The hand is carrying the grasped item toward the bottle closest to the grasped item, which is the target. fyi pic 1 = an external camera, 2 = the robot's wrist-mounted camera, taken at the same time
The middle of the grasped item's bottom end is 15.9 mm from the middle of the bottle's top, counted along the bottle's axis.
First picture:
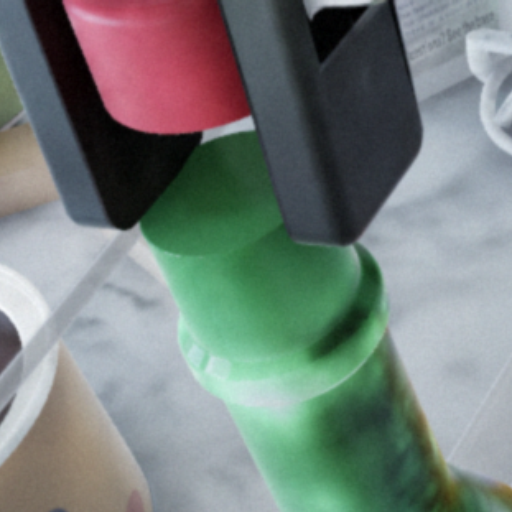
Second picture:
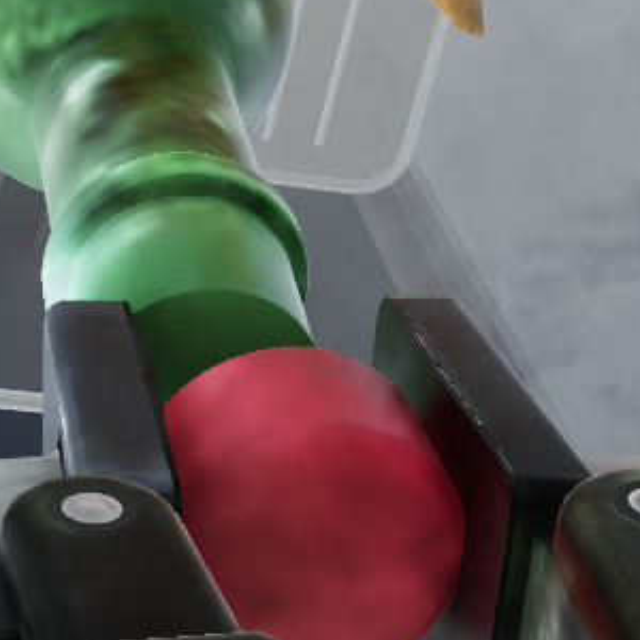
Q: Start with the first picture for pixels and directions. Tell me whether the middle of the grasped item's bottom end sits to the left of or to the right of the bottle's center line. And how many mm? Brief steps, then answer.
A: Leading end at (212, 67), bottle at (226, 190)
Gap along the axis ≈ 15.9 mm
Pushed straight on, it lands at (261, 179)
Its miss has a component of 36.6 px to the right
Scale that way ≈ 8.9 px/mm
Offset = 36.6 / 8.9 = 4.1 mm
So: 4.1 mm right
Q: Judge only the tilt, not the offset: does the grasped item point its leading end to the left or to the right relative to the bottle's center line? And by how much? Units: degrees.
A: 4° left
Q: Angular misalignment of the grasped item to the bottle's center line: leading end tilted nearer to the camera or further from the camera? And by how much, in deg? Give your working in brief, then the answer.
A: If it were straight, the grasped item would be seen about 58° from end-on
It's seen about 60° from end-on
Its tail end leans 60 - 58 = 2° further from the camera, so its leading end points nearer to the camera
So: 2° nearer
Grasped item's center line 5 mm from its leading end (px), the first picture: (198, 27)
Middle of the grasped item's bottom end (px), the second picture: (277, 474)
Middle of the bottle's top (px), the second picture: (203, 391)
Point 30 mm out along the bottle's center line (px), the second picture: (259, 605)
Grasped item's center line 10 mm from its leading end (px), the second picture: (304, 541)
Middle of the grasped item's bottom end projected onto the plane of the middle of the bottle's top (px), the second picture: (245, 370)
